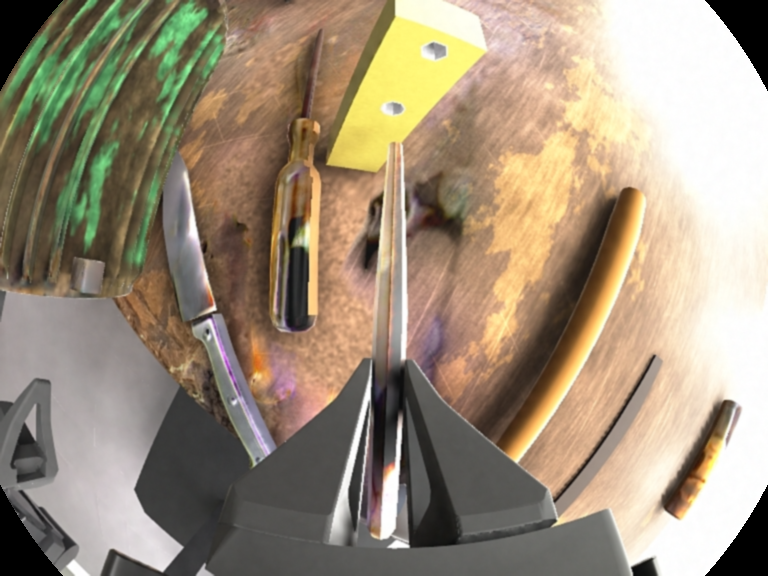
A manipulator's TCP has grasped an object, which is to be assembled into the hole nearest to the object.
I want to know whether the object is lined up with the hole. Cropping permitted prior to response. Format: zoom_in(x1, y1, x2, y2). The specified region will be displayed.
zoom_in(320, 70, 480, 230)
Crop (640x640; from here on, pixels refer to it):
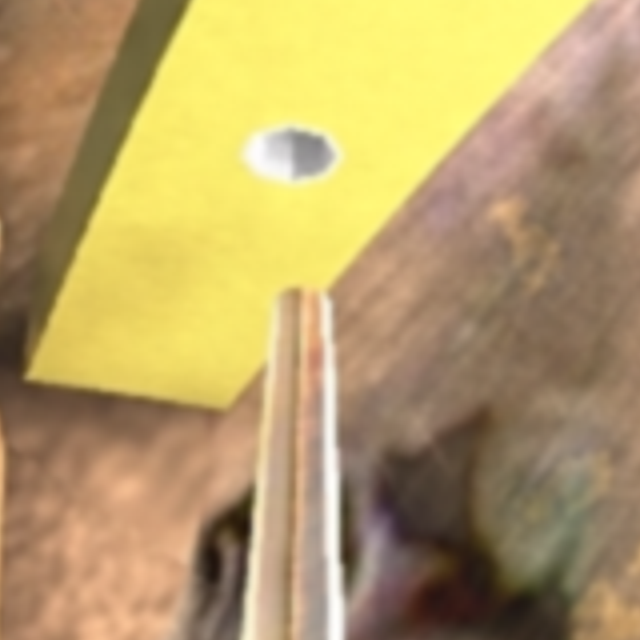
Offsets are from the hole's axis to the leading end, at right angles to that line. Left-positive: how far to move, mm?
2 mm
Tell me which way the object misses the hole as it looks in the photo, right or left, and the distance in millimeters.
Right, 2 millimeters
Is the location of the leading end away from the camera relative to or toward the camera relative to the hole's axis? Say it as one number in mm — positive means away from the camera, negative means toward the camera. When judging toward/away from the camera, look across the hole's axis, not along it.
3
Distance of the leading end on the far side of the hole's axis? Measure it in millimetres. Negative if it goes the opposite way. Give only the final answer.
3
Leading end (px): [302, 300]
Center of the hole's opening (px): [291, 155]
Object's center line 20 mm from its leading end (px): [297, 469]
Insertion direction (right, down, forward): [0.03, -1.00, 0.06]
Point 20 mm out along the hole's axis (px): [287, 302]
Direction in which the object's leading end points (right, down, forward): [0.04, -1.00, 0.05]
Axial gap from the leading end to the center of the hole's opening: 18 mm
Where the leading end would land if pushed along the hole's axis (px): [304, 168]
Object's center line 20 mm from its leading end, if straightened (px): [298, 468]
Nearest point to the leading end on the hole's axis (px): [288, 288]
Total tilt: 0°
